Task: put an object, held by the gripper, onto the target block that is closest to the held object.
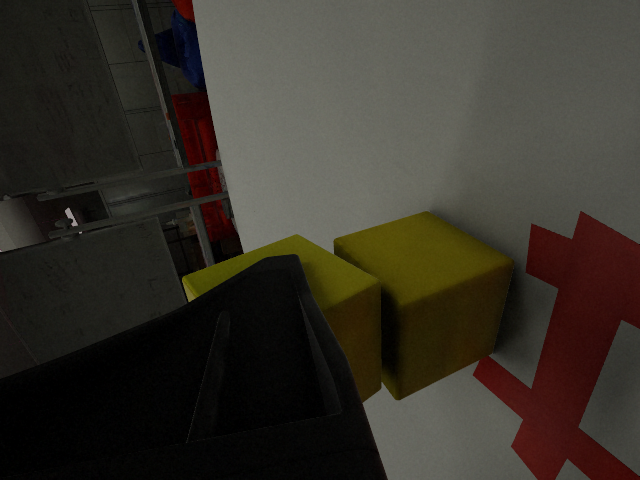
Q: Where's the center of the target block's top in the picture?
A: (362, 316)
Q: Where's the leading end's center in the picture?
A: (338, 306)
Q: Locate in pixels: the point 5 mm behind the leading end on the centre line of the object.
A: (328, 312)
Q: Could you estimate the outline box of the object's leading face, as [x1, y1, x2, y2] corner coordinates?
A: [297, 232, 383, 389]
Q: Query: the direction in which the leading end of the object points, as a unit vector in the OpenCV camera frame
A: [0.80, -0.32, 0.50]
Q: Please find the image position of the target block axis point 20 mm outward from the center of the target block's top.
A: (317, 334)
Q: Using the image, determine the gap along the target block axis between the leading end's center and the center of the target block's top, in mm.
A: 8 mm
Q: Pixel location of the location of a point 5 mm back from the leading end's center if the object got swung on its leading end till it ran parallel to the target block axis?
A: (326, 311)
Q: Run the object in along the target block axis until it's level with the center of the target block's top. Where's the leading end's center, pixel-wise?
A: (356, 299)
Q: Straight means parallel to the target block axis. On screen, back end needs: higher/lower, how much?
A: Higher, 7°
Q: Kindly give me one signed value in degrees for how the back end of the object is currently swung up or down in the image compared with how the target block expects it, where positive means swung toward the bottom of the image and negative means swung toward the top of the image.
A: +7°
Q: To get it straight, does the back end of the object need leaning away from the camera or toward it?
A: Away from the camera
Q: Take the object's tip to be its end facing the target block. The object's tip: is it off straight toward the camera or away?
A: Away, by 10°.
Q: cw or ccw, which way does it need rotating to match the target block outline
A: cw
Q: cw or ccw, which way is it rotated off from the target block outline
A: ccw
